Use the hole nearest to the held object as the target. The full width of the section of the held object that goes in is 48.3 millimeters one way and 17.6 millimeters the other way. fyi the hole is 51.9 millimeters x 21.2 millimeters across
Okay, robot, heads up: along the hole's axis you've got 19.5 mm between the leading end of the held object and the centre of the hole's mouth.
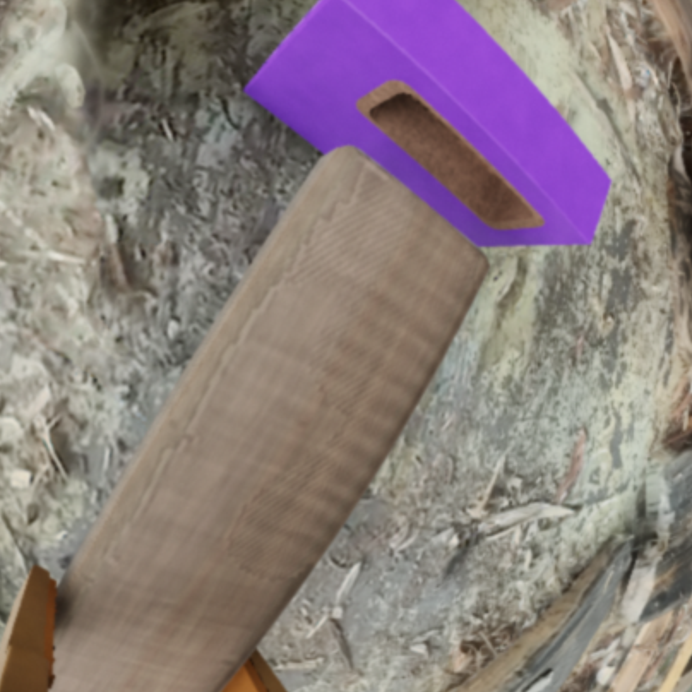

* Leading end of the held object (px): [412, 207]
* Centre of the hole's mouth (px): [453, 164]
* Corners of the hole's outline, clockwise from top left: [363, 111], [407, 89], [538, 218], [487, 222]
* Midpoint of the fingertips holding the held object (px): [140, 633]
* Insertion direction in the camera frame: [0.50, -0.83, 0.26]
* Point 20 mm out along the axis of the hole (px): [421, 226]
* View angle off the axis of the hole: 61°
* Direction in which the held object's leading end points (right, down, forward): [0.51, -0.82, 0.25]
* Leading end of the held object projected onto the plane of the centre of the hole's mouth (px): [445, 145]
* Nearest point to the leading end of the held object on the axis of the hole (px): [422, 224]

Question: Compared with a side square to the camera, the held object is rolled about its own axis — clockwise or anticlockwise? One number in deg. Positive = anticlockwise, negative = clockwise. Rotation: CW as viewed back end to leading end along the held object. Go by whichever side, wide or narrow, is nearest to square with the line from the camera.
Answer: -24

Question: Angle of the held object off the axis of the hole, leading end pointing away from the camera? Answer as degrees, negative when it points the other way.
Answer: 0

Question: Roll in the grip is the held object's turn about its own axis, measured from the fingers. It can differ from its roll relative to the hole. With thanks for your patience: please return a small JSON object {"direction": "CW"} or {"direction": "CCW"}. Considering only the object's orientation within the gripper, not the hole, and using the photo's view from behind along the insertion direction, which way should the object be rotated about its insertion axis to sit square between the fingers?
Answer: {"direction": "CW"}

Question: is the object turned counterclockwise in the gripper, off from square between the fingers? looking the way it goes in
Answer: yes

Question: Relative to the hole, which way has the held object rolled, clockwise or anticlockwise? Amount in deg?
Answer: Anticlockwise, 2°

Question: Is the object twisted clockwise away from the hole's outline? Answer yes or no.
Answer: No

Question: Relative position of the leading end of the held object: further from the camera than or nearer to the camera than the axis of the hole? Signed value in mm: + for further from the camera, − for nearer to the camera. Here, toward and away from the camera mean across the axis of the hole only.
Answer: -6.8

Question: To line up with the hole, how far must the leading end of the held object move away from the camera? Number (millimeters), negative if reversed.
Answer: 6.8

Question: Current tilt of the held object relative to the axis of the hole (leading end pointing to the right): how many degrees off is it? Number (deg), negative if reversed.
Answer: 1
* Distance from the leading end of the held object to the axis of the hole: 8.0 mm
